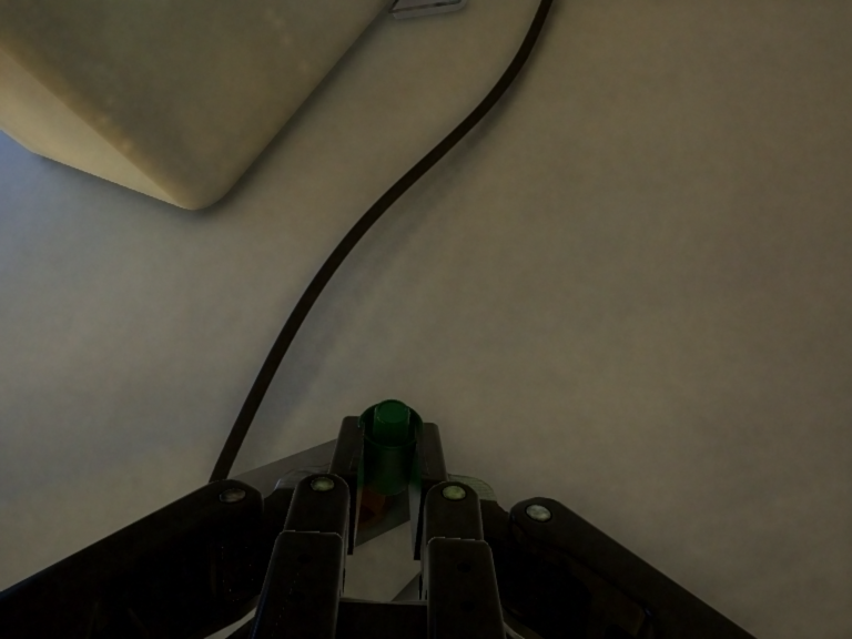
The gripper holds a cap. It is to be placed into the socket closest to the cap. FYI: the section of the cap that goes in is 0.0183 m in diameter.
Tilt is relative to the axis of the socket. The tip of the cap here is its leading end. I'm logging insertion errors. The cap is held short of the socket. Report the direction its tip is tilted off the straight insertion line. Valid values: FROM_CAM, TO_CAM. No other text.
FROM_CAM

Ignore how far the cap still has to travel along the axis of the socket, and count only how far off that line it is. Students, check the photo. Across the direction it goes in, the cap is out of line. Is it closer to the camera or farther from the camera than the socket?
Farther

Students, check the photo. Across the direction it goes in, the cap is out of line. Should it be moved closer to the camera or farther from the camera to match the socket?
Closer

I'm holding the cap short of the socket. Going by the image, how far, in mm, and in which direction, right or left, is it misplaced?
11.4 mm, right
